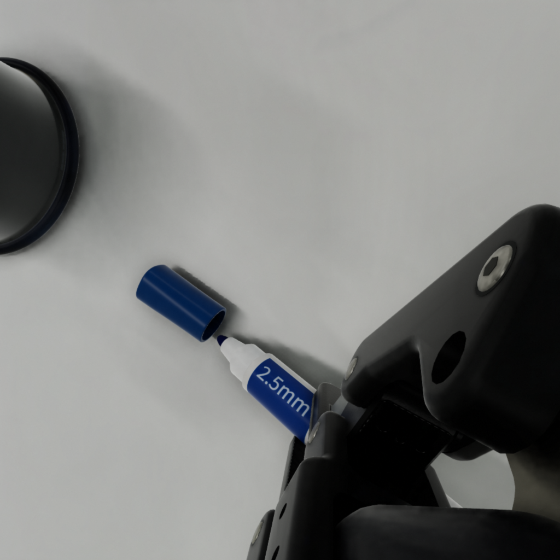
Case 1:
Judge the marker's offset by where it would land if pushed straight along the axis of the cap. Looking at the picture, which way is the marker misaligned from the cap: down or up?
Down

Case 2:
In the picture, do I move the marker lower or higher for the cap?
Move it higher in the picture.

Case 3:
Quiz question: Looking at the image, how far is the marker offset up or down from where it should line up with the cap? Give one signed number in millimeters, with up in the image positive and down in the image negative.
-2.5 mm

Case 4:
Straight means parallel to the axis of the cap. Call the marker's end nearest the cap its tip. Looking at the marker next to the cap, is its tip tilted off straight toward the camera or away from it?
Its tip is tilted off away from the camera.

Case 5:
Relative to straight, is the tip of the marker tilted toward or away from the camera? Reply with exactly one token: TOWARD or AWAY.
AWAY
